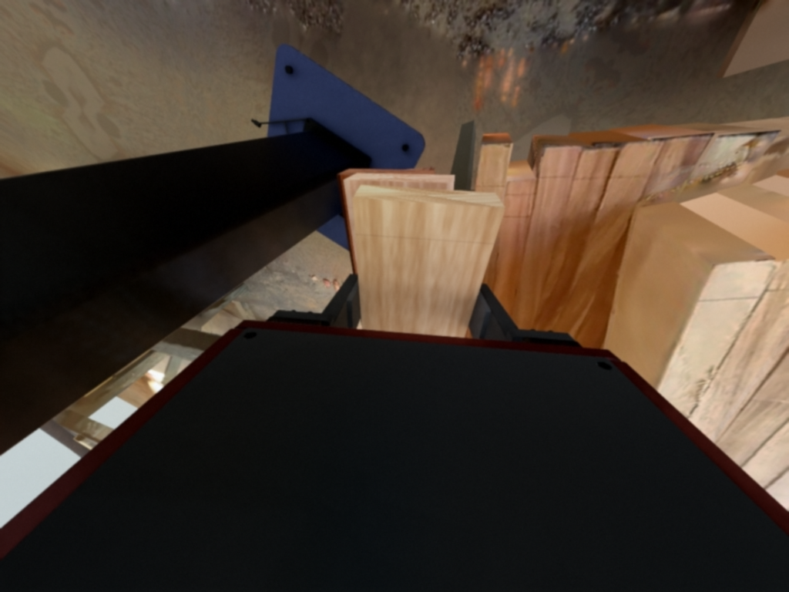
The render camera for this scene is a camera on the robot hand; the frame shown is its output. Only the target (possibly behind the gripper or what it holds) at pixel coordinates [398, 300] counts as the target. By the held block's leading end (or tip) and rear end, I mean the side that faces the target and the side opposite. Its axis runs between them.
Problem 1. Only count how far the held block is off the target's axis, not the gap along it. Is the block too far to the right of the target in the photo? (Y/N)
Y
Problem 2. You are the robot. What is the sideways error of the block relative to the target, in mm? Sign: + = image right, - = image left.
+17 mm
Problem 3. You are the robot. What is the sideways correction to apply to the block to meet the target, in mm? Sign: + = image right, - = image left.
-17 mm
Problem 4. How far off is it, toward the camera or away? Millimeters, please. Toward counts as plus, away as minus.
+9 mm
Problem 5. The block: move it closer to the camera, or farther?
Farther
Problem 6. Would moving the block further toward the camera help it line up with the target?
No
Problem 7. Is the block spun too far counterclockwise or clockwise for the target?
Clockwise
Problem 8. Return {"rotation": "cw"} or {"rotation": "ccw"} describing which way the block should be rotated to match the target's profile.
{"rotation": "ccw"}
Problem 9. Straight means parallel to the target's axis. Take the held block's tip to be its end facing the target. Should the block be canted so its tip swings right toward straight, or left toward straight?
Right
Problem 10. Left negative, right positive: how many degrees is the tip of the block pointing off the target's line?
-13.2°
